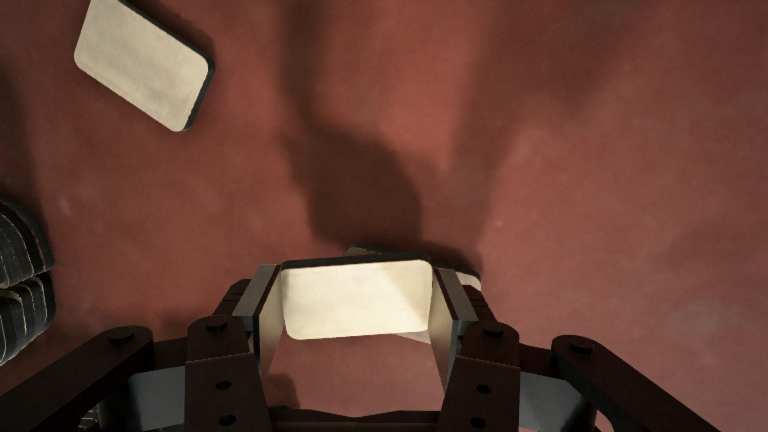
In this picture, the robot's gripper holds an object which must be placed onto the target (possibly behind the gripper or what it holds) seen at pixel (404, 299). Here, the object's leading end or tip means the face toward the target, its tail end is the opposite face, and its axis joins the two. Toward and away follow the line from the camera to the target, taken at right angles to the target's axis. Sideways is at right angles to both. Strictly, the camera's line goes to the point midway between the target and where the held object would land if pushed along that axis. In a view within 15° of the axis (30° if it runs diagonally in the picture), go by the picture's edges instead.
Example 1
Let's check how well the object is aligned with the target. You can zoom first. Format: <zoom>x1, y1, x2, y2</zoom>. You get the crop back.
<zoom>200, 112, 520, 432</zoom>
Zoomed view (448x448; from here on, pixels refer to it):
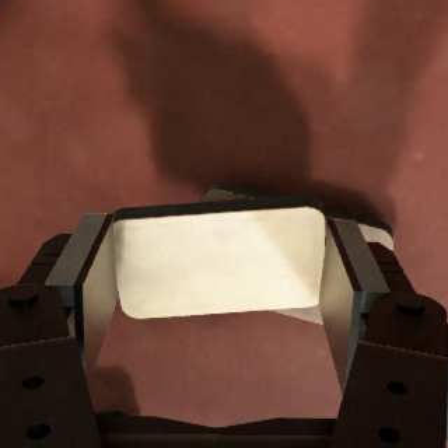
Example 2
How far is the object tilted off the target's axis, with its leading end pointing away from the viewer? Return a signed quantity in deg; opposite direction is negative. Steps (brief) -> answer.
Leading end at (220, 252)
10 mm back along its center line: (219, 281)
If it were straight, that would be at (207, 270)
The difference has a component of 4.1 px away from the viewer
At about 4.02 px/mm, that's 4.1 / 4.02 = 1.0 mm
Its tail end leans asin(1.0 / 10) = 6° that way, so its leading end points toward the viewer
So: -6
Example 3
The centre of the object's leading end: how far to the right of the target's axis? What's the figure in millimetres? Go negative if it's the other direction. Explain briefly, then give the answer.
Leading end at (220, 252), target at (286, 261)
Gap along the axis ≈ 11.5 mm
Pushed straight on, it lands at (233, 233)
Its miss has a component of 60.9 px to the left
Scale that way ≈ 4.1 px/mm
Offset = 60.9 / 4.1 = 14.9 mm
So: -14.9
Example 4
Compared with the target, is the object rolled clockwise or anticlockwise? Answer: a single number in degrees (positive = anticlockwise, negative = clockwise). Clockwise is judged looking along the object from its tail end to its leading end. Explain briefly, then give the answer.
Across its leading end, its midline runs from (116, 259) to (323, 244)
Matched to the target, that would run from (115, 242) to (321, 261)
So it's rolled about 12° anticlockwise
So: 12
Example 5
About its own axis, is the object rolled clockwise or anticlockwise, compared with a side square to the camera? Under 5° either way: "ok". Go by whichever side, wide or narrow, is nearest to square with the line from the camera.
anticlockwise
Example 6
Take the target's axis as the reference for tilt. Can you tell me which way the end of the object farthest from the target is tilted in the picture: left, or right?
Right
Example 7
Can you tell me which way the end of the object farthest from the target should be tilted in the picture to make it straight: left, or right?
Left
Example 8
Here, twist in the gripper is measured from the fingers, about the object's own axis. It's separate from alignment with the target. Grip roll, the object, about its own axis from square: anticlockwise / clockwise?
anticlockwise
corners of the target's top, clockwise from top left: (201, 184), (398, 231), (372, 339), (186, 289)
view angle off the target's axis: 27°
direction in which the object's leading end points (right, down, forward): [-0.03, -0.50, 0.87]
